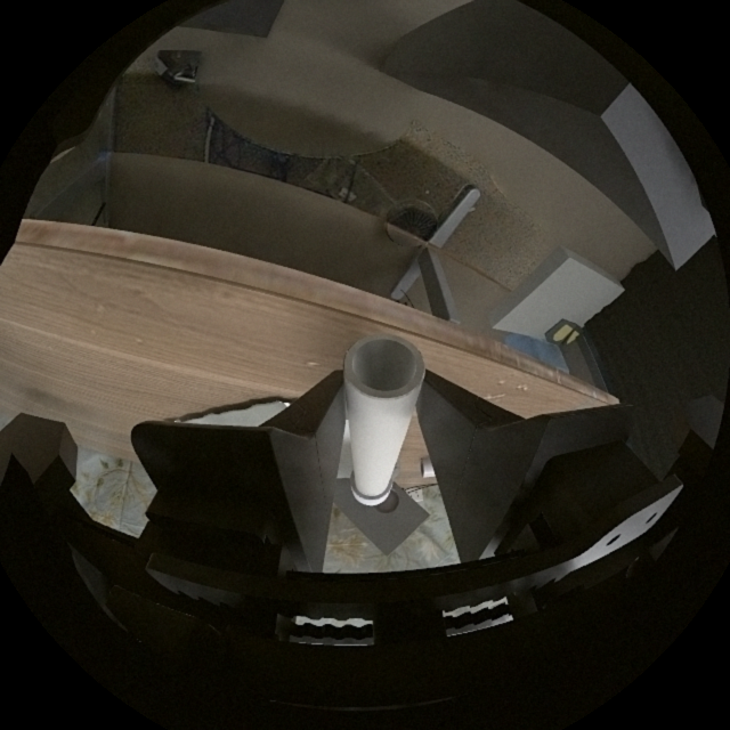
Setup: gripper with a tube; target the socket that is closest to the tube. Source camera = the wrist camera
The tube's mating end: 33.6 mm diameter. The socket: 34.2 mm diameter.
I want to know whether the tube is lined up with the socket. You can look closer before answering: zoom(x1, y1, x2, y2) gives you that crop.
zoom(320, 430, 440, 550)
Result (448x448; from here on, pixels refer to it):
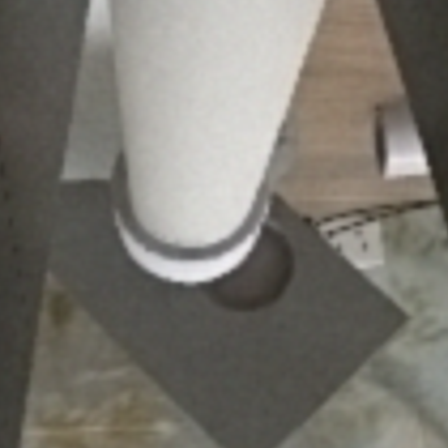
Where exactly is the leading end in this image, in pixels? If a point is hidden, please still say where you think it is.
x=189, y=213
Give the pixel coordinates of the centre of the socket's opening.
x=244, y=263
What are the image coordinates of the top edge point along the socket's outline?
x=243, y=215
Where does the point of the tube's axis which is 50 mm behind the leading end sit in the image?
x=194, y=161
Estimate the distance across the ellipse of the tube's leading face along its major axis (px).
143 px
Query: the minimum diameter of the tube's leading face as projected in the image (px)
135 px
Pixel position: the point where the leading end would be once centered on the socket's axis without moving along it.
x=226, y=228
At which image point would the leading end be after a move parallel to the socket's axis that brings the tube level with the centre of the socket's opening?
x=218, y=253
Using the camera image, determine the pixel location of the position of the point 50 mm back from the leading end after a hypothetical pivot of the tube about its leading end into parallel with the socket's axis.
x=167, y=184
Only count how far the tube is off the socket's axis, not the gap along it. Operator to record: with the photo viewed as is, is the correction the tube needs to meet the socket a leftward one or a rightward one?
Rightward
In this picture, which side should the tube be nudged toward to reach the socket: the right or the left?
It should be nudged toward the right.
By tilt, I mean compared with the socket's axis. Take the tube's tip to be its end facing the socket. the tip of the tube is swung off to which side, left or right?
left
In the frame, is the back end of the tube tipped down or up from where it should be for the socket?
up
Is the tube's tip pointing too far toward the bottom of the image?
Yes
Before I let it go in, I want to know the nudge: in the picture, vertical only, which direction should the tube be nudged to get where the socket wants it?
Down
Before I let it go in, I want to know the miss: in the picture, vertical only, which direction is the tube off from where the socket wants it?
Up
